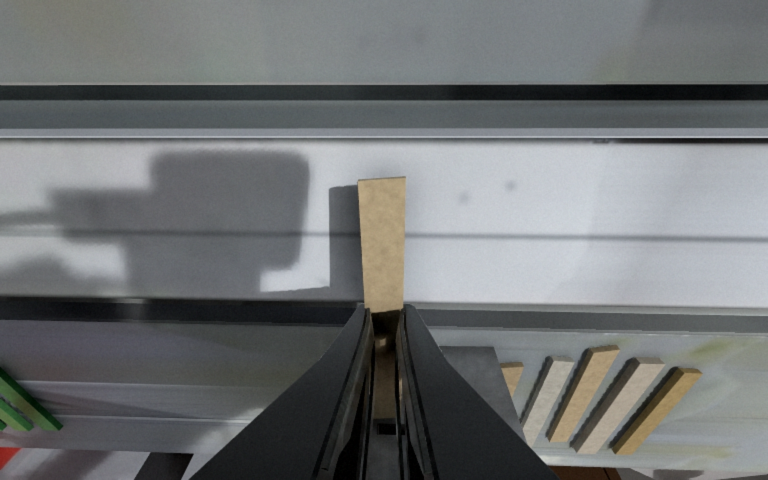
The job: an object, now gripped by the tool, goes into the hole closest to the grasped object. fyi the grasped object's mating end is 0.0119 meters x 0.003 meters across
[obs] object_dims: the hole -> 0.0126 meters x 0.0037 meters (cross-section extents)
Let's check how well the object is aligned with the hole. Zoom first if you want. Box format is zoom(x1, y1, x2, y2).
zoom(340, 330, 470, 460)
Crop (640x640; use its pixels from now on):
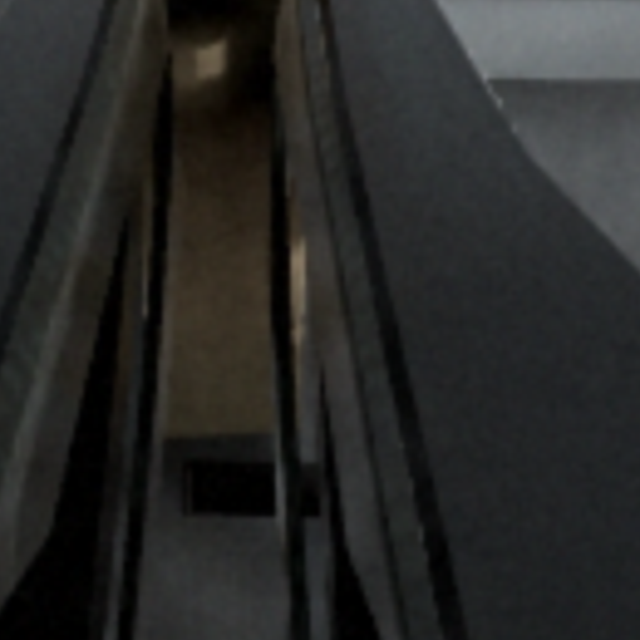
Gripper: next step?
Swing the object's back end 10 degrees toward the camera, pivoting on its leading end. Shift the object 3 mm right and 4 mm toward the camera. Then guide it straight in.
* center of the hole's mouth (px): [270, 488]
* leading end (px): [226, 421]
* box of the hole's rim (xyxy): [187, 461, 353, 516]
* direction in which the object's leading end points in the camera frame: [0.02, 0.93, 0.36]
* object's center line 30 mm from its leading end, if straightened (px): [219, 181]
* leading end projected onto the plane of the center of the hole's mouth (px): [226, 439]
